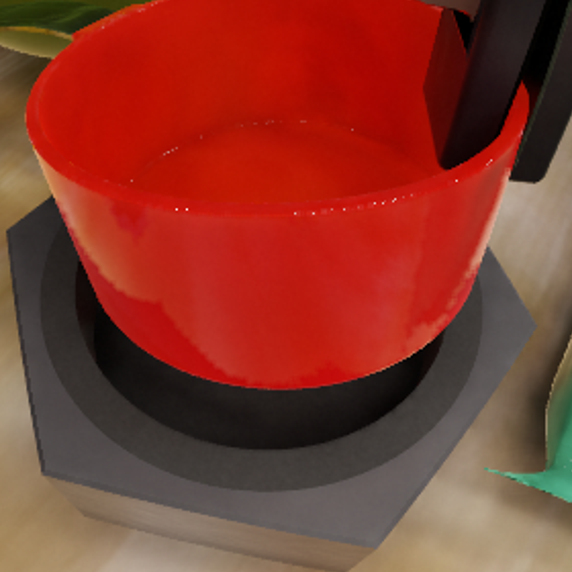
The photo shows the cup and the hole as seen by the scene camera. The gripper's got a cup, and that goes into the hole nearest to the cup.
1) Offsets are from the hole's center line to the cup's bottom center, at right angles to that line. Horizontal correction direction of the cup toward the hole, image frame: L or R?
L
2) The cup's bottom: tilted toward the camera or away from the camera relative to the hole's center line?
toward
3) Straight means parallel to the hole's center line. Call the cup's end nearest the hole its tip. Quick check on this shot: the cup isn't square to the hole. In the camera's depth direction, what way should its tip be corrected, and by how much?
Away from the camera, 6.9°
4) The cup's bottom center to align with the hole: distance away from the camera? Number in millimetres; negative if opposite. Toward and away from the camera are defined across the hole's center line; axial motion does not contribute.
1.6
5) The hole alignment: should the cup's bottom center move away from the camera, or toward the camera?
away
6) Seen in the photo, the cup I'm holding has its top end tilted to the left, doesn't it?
Yes
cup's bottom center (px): x=282, y=229
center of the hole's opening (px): x=263, y=267
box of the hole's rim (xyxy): [76, 142, 449, 450]
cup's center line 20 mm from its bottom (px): x=278, y=138
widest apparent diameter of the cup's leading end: 380 px
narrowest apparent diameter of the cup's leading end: 266 px
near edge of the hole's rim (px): x=247, y=449
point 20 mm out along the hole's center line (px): x=267, y=200
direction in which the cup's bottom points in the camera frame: [0.10, 0.57, 0.82]
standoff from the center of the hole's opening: 14.3 mm
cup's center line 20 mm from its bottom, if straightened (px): x=289, y=148
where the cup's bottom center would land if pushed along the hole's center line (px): x=278, y=275
